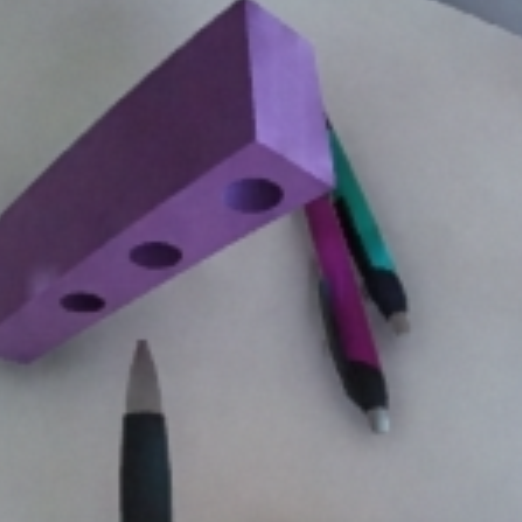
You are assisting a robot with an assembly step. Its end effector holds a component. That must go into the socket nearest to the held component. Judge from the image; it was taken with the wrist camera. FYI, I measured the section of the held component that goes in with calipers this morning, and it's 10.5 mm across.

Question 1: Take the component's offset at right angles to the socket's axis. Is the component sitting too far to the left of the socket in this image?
Yes
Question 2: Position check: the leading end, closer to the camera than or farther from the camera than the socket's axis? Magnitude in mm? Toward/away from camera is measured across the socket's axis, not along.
5.0 mm farther
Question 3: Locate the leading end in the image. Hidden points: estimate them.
[142, 340]
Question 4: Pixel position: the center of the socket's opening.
[155, 255]
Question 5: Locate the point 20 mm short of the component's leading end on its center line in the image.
[144, 429]
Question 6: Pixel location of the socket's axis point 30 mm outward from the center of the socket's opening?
[153, 382]
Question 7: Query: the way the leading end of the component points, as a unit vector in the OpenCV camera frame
[-0.04, -0.95, 0.30]
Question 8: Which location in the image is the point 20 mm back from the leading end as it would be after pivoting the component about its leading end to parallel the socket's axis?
[140, 429]
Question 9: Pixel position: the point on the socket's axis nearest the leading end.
[154, 331]
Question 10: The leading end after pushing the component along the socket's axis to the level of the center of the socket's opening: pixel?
[144, 266]
